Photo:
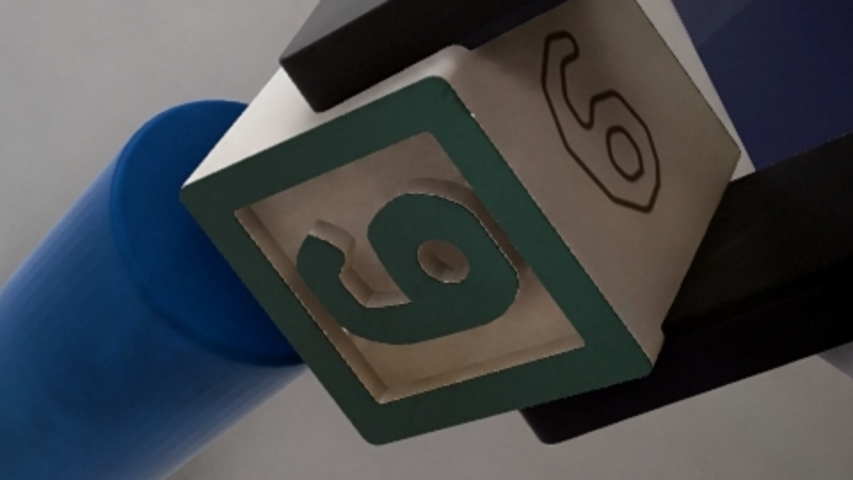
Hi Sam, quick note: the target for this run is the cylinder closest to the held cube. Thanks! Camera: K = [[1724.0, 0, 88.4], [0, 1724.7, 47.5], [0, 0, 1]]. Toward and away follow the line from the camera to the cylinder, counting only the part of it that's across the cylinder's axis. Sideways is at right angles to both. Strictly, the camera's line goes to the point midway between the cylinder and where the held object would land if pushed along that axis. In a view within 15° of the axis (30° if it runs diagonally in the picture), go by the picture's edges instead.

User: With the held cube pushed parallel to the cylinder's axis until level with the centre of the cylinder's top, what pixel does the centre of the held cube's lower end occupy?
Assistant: [302, 255]
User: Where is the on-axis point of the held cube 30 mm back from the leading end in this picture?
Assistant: [606, 121]
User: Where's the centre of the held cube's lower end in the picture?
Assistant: [340, 223]
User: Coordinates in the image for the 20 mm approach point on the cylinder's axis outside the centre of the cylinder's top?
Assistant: [352, 128]
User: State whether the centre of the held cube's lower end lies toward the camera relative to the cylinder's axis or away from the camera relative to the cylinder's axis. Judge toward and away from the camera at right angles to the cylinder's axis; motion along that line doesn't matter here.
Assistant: away
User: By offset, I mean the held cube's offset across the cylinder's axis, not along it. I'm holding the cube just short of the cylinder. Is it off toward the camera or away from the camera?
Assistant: It's off away from the camera.
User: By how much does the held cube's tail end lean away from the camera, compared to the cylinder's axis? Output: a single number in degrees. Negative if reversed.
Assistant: 9
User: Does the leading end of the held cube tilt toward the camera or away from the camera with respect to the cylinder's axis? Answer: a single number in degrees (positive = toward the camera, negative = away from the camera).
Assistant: 9
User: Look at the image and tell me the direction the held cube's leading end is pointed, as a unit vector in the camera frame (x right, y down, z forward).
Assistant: [-0.63, 0.35, 0.70]
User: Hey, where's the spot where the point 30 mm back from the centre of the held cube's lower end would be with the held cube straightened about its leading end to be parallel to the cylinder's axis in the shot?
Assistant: [521, 66]
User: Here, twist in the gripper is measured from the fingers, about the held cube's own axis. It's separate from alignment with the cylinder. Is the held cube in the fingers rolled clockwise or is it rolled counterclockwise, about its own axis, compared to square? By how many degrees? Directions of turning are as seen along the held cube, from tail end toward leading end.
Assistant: counterclockwise, 2°
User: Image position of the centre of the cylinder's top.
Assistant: [251, 223]
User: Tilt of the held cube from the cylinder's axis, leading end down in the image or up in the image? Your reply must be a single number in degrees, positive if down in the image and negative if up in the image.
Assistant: -15
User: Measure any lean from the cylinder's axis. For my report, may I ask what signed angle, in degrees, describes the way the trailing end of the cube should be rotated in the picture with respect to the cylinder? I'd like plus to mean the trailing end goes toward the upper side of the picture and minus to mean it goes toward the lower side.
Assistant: +15°
